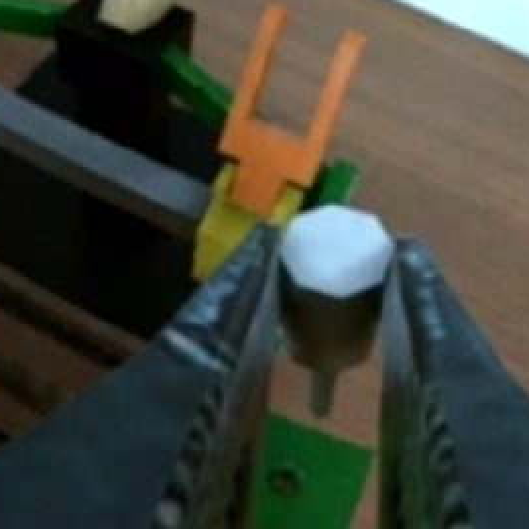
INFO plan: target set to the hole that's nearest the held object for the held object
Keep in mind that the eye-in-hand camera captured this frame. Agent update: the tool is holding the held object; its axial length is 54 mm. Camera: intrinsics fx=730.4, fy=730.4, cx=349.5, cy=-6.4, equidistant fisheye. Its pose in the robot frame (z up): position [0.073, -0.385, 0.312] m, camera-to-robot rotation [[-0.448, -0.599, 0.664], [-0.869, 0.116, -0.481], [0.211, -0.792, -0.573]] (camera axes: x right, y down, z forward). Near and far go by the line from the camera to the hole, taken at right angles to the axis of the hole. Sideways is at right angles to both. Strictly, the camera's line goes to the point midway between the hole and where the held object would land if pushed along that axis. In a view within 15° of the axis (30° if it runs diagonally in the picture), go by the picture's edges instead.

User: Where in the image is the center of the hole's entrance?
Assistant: (286, 479)

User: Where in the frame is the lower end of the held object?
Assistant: (320, 415)

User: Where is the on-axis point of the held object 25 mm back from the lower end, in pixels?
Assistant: (326, 354)

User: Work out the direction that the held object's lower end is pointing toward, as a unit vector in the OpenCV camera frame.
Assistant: [-0.07, 0.83, 0.55]

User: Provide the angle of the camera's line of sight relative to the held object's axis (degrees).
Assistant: 24

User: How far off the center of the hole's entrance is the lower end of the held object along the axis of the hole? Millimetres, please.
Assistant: 26.2 mm

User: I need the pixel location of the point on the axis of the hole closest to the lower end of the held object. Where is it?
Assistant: (306, 442)

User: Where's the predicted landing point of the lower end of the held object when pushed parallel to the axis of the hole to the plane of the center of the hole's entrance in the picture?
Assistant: (298, 455)

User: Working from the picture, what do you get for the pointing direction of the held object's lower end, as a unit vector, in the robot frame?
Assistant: [-0.10, -0.10, -0.99]

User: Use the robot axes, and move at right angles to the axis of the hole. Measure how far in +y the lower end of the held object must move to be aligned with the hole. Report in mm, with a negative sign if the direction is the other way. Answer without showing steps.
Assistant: 4.7

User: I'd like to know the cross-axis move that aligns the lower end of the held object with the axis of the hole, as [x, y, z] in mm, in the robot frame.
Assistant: [-4.1, 4.7, 0.0]

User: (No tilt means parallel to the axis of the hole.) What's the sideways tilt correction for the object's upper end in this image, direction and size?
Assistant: Right, 8°

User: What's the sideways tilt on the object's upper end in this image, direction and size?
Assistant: Left, 8°

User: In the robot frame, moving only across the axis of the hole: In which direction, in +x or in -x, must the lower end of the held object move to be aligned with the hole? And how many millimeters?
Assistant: 4.1 mm -x

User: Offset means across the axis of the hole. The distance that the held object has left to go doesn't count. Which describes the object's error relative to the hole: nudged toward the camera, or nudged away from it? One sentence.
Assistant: It's nudged away from the camera.

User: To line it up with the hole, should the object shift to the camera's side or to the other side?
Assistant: the camera's side
